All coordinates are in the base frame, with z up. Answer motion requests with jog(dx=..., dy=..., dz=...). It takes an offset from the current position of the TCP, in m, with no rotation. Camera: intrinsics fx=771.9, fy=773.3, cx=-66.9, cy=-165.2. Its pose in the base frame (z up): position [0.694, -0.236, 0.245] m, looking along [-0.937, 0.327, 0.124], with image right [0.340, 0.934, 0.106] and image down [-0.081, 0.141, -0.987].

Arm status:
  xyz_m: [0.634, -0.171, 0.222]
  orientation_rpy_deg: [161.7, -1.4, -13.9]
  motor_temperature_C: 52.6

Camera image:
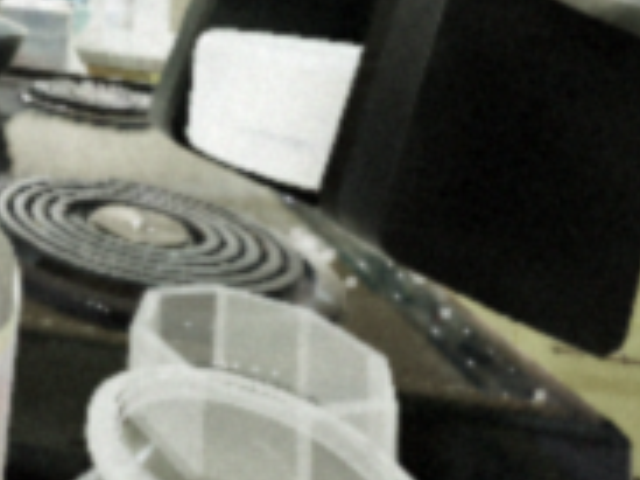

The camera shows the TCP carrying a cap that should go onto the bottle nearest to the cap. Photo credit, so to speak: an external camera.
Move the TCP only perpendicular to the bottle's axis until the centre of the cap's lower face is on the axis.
jog(dx=0.000, dy=-0.009, dz=0.000)
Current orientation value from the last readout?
[161.7, -1.4, -13.9]
